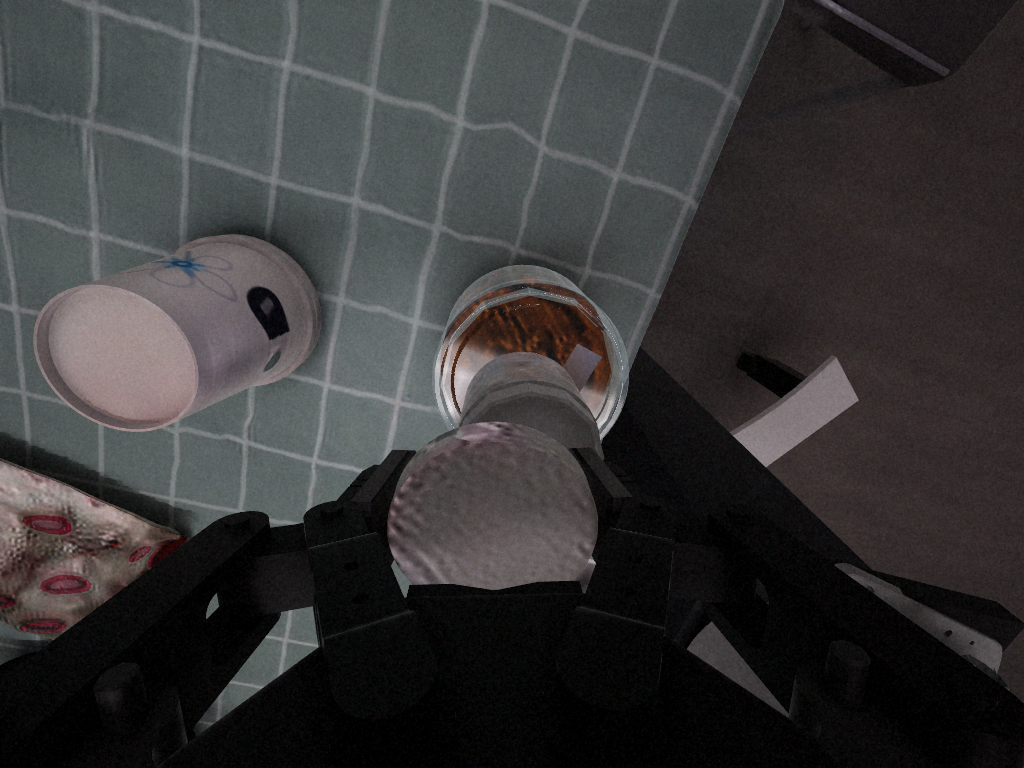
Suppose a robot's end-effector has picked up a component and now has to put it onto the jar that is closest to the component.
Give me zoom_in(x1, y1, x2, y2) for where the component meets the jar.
zoom_in(260, 340, 630, 710)
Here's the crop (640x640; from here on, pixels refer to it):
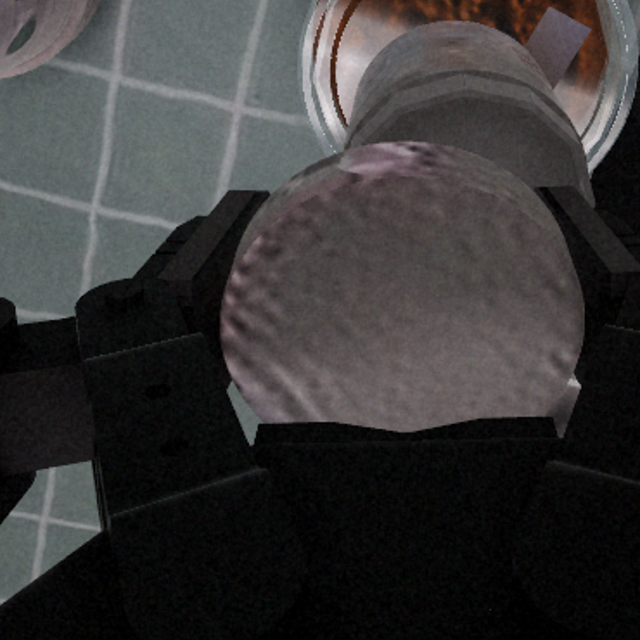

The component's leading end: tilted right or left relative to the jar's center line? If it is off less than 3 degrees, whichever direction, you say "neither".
neither
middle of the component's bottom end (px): (403, 293)
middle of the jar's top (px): (466, 208)
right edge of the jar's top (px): (594, 198)
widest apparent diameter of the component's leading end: 340 px
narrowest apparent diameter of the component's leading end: 282 px
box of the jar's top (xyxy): [340, 91, 593, 314]
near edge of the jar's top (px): (458, 89)
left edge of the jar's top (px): (338, 219)
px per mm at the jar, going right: 5.3
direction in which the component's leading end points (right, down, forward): [-0.04, -0.37, 0.93]
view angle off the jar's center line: 30 degrees
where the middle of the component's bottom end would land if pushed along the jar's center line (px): (402, 214)
